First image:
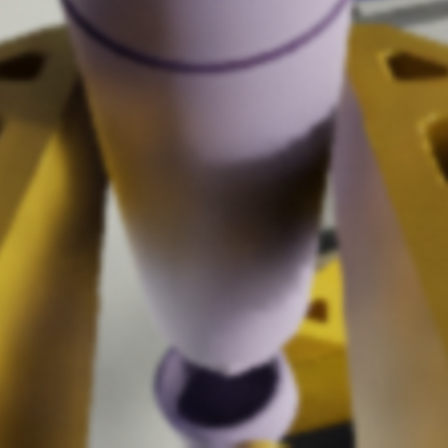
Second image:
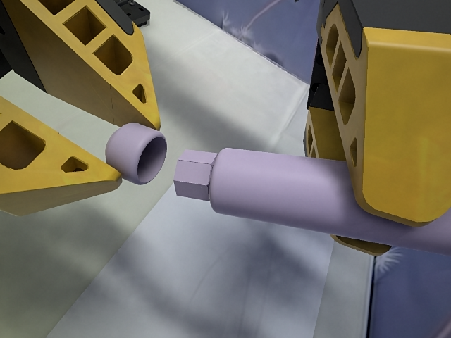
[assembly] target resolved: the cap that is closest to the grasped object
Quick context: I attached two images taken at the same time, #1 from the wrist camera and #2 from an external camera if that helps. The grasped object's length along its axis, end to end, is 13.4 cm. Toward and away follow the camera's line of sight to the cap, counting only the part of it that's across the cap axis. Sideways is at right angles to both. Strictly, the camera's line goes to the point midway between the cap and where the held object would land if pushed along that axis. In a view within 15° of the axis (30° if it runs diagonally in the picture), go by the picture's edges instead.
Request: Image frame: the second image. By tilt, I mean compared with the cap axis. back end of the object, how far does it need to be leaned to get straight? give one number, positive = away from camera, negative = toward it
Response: +4°
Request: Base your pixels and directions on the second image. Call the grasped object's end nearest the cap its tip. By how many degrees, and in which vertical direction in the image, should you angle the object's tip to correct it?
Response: 13° up
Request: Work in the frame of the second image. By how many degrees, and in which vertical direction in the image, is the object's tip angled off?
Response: 13° down
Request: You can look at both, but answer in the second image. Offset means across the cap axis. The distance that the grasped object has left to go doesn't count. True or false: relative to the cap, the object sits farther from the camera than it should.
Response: False
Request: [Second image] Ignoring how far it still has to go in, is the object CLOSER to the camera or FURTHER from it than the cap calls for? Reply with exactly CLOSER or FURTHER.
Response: CLOSER
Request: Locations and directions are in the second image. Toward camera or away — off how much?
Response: 4.8 mm toward the camera.
